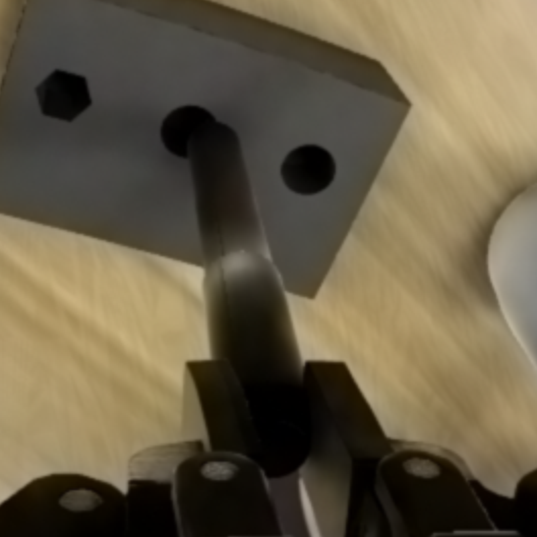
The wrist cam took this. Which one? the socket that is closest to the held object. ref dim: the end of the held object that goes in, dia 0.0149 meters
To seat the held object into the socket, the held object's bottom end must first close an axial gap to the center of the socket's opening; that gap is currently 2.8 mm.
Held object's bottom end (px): (213, 145)
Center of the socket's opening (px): (189, 132)
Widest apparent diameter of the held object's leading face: 53 px
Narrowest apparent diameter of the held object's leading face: 48 px
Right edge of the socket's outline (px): (218, 126)
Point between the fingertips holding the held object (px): (263, 412)
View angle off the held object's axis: 22 degrees
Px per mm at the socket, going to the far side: 3.2
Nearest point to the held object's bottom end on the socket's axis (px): (190, 135)
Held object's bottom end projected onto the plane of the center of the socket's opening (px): (212, 141)
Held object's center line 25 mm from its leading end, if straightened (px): (222, 183)

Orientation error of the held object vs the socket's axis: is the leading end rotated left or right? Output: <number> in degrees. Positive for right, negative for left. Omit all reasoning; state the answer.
1

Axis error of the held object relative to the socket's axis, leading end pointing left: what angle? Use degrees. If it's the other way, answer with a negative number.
-1

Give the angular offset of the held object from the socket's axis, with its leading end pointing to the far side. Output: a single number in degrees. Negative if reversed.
2

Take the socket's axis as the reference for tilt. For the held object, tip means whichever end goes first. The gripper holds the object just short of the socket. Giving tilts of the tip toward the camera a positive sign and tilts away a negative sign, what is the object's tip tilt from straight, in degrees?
-2°

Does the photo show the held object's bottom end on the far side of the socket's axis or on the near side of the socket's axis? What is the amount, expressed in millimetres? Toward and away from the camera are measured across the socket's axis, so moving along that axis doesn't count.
4 mm to the far side
